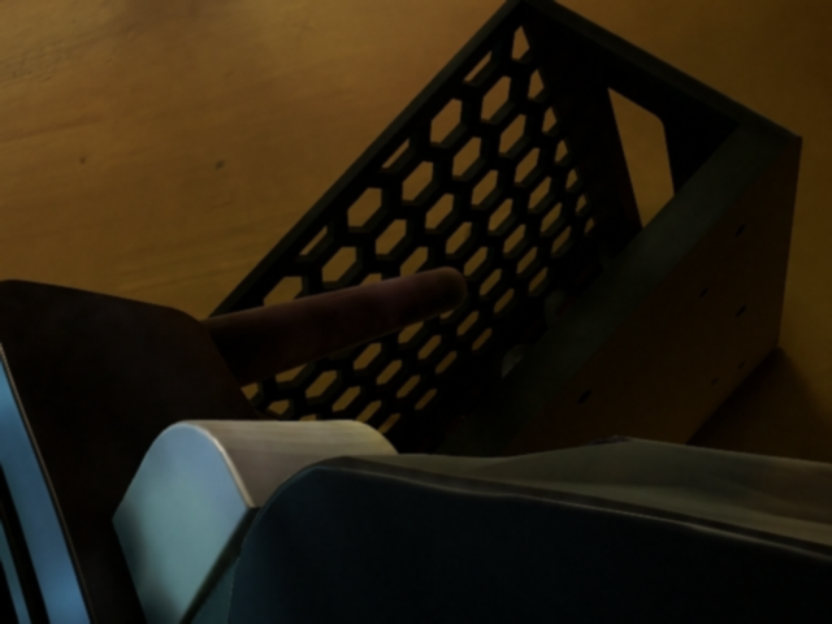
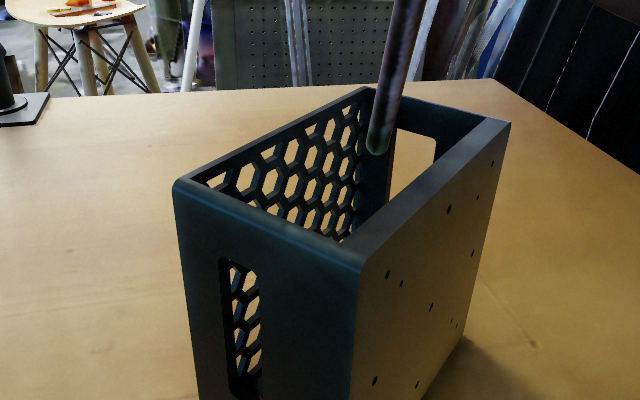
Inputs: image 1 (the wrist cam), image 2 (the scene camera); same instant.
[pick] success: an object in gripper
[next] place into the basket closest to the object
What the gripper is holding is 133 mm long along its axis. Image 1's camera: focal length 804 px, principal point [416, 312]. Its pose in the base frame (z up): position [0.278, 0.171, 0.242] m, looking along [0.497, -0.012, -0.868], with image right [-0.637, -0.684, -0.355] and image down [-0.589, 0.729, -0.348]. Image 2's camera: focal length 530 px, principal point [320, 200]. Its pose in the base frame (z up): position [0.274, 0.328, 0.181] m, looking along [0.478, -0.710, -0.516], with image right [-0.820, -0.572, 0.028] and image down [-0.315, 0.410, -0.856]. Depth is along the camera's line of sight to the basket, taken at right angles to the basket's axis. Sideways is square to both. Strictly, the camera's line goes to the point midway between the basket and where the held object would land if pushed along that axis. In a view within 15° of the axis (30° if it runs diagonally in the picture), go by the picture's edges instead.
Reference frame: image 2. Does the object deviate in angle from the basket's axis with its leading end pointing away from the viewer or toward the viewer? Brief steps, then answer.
If it were straight, the object would be seen about 65° from end-on
It's seen about 38° from end-on
Its rear end leans 65 - 38 = 27° toward the viewer, so its leading end points away from the viewer
Answer: Away

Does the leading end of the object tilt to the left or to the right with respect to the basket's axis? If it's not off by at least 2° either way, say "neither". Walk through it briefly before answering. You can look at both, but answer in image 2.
Leading end at [376, 148]
50 mm back along its center line: [399, 51]
If it were straight, that would be at [388, 15]
The difference has a component of 12.2 px to the right
At about 3.08 px/mm, that's 12.2 / 3.08 = 4.0 mm
Its rear end leans asin(4.0 / 50) = 5° that way, so its leading end points to the left
Answer: Left

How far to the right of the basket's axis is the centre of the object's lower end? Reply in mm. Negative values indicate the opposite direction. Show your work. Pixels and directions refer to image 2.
Leading end at [376, 148], basket at [357, 144]
Gap along the axis ≈ 2.1 mm
Pushed straight in, it lands at [375, 153]
Its miss has a component of 18.8 px to the right
Scale that way ≈ 2.51 px/mm
Offset = 18.8 / 2.51 = 7.5 mm
Answer: 7.5

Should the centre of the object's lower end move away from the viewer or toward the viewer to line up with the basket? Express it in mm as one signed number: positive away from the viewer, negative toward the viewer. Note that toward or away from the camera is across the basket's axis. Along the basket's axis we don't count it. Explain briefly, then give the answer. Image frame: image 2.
Image 2: leading end at [376, 148], basket at [357, 144]
Image 1: leading end at [450, 288], basket at [432, 257]
Let g be the gap along the axis, d the offset away from image 2's camera, and s the offset to the right in image 2
s ≈ 7.5 mm
In image 2 it looks -1.1 mm out along the axis: 0.91 g + 0.42 d - 0.01 s = -1.1
In image 1 it looks -1.2 mm across the axis (right is positive): 0.8 d + 0.6 s = -1.2
Solving: g = 2.2 mm, d = -7.1 mm
Answer: 7.1
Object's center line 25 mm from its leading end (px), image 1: [405, 301]
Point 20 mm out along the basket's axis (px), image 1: [399, 217]
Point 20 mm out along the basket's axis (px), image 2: [360, 97]
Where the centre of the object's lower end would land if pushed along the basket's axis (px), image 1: [454, 292]
